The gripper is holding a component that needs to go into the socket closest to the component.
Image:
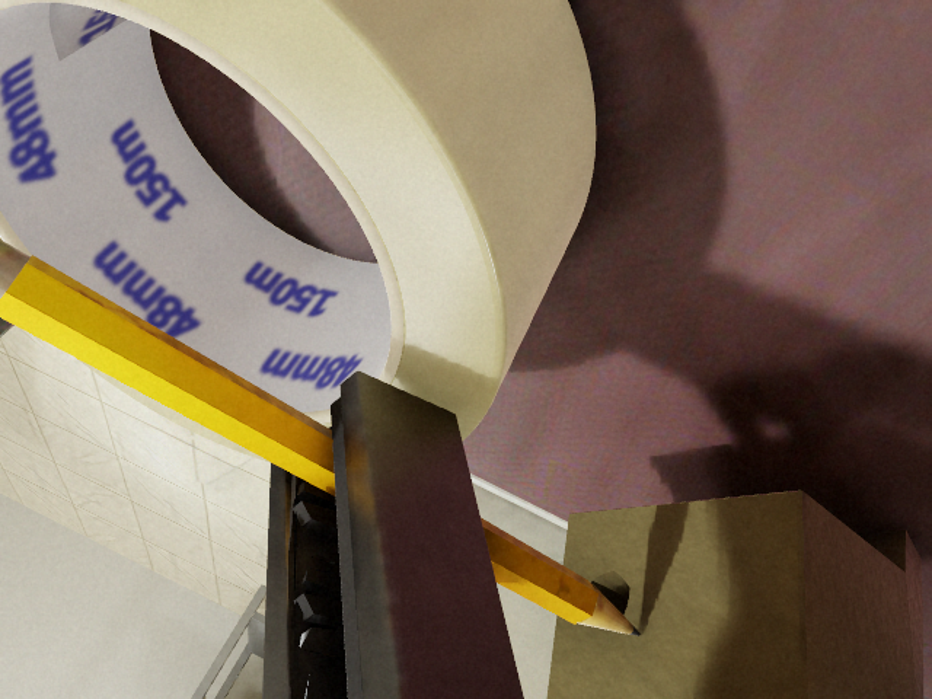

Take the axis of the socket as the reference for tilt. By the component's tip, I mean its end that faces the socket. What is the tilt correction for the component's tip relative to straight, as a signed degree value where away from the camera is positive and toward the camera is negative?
+5°
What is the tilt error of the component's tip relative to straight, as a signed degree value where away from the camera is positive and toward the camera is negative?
-5°
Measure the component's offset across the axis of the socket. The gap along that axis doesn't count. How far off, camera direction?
10 mm too close to the camera.
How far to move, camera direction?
10 mm away from the camera.
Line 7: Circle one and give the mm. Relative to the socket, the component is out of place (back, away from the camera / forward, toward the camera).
Forward, toward the camera, 10 mm
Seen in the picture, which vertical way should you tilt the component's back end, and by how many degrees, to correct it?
Down, 4°
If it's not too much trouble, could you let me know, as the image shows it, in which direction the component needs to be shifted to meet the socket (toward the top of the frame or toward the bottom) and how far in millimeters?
Toward the top of the frame, 4 mm
